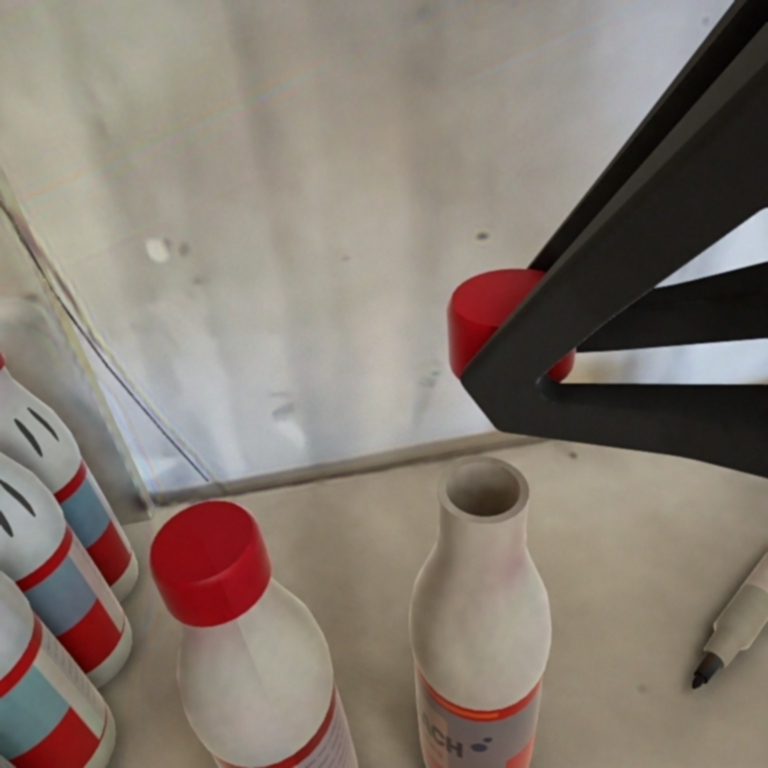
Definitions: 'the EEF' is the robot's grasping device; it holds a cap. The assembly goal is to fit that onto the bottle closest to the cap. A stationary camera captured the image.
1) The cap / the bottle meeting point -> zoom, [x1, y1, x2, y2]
[360, 260, 690, 590]
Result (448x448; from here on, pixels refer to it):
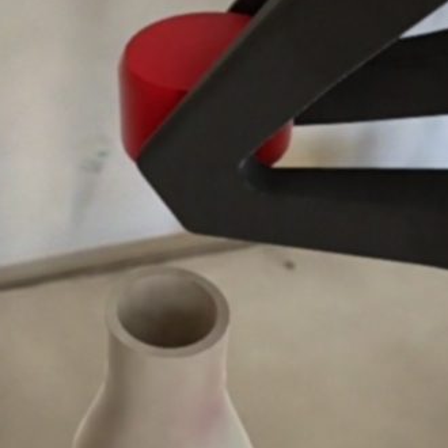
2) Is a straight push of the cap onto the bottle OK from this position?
Not yet. Swing the cap's top 3 deg right, pivoting on its bottom. Shift the cap 5 mm left and 5 mm towards the camera. Then push it straight on.
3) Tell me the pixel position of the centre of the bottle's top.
(166, 309)
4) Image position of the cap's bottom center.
(204, 132)
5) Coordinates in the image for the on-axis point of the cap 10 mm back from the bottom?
(204, 75)
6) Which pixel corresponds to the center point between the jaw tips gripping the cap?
(187, 140)
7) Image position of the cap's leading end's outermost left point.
(120, 132)
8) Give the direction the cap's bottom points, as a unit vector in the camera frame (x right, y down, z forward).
[0.13, 0.79, 0.60]
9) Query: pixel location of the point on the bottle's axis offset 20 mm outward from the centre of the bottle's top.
(169, 221)
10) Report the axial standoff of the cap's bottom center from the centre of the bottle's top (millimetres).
34
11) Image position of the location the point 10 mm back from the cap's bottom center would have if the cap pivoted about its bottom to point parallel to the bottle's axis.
(207, 74)
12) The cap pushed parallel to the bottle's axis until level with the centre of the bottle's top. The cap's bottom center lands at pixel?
(194, 290)
